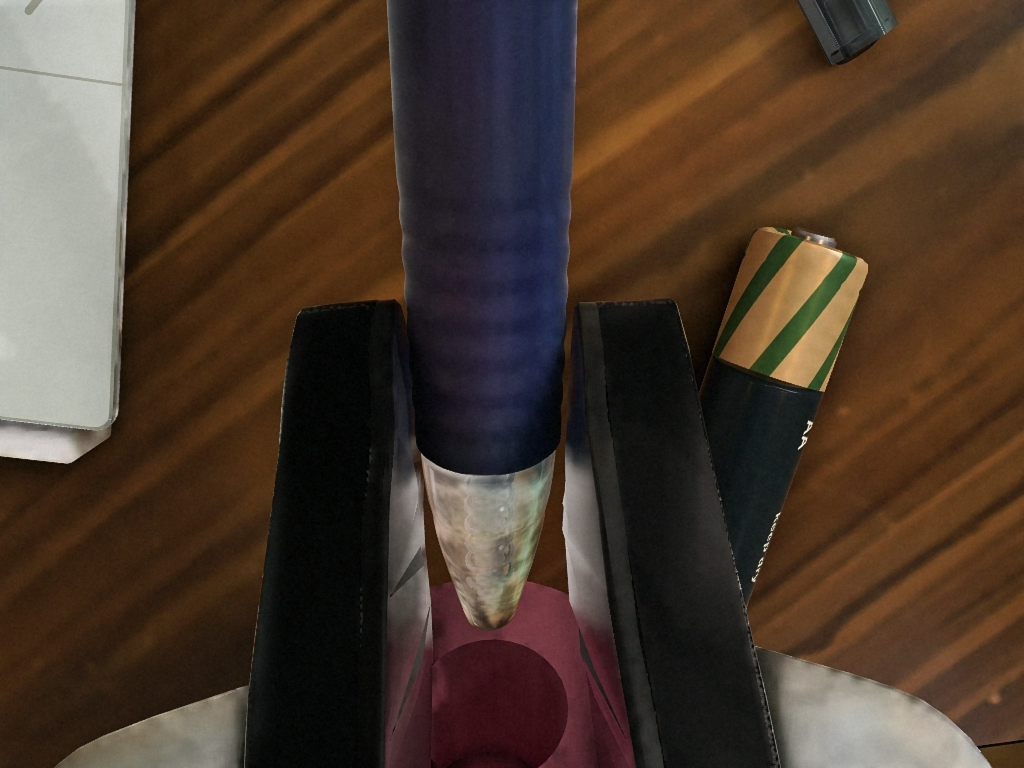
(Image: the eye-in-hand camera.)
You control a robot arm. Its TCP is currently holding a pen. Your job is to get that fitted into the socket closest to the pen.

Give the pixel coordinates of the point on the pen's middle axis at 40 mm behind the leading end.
[483, 150]

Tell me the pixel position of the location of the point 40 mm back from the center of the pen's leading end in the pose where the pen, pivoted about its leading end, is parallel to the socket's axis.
[501, 172]

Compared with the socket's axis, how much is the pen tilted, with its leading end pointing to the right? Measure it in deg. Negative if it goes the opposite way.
2

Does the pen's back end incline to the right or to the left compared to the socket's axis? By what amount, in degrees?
Left, 2 degrees

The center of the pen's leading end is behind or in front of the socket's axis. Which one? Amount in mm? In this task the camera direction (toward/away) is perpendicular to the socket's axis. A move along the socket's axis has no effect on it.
Behind, 6.9 mm

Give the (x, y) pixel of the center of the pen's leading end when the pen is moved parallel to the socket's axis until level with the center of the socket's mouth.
[490, 636]

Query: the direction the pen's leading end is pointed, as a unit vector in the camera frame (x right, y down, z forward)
[0.00, 0.85, 0.53]

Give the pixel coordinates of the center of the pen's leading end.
[490, 616]

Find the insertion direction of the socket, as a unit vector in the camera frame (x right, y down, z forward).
[-0.03, 0.80, 0.60]

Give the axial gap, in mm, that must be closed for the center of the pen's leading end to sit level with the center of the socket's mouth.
2.6 mm

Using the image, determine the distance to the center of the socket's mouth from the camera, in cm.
8.0 cm

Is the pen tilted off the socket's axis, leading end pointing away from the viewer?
No

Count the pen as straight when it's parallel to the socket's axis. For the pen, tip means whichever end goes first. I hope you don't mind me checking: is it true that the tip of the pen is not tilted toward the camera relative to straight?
No
